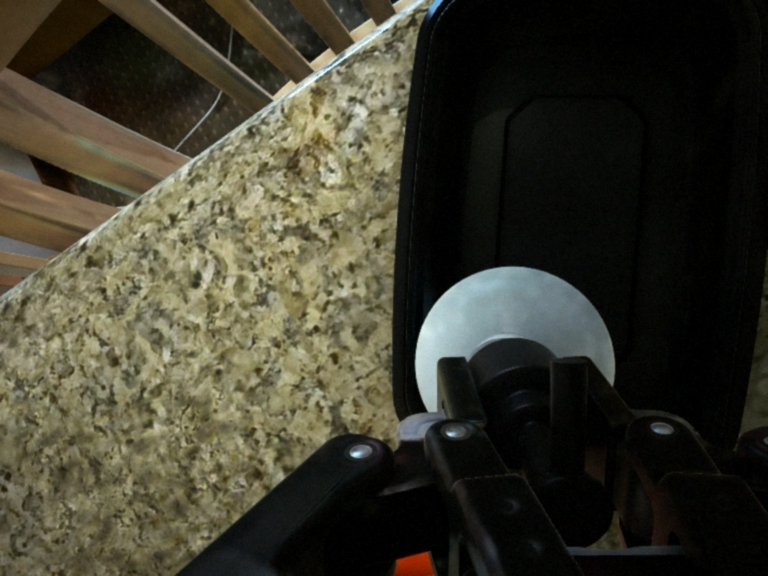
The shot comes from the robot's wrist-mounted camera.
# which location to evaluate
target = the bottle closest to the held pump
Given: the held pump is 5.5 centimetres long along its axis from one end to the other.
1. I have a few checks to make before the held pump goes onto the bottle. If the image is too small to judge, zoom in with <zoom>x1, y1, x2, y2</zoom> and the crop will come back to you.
<zoom>320, 240, 630, 550</zoom>
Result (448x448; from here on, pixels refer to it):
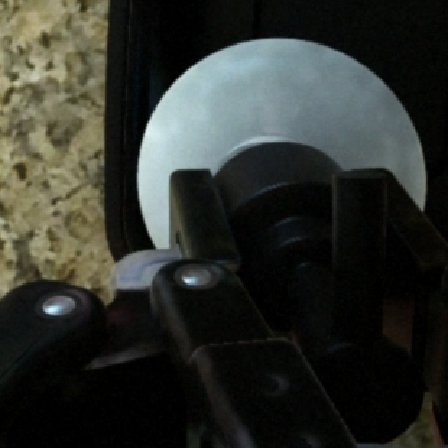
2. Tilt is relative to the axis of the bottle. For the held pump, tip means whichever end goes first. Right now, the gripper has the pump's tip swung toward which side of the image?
Left
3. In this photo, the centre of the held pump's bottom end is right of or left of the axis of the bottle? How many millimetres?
3 mm right
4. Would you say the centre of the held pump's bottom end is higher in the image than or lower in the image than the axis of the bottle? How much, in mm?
0 mm
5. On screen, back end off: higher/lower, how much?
Lower, 17°
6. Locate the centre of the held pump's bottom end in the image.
[277, 210]
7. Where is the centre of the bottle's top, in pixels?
[266, 202]
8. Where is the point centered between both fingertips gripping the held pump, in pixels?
[276, 214]
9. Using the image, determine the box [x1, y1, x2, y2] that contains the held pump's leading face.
[201, 139, 353, 278]
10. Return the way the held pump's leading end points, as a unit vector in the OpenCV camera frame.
[0.00, -0.28, 0.96]
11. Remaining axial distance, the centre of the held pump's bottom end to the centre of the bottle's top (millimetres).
Hard to tell from nearly end-on: roughly 9 to 29 mm. A side view would settle it.
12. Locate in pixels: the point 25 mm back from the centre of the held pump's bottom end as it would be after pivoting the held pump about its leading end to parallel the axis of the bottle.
[269, 234]
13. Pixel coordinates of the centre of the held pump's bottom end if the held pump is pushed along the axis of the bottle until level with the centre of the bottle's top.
[281, 201]
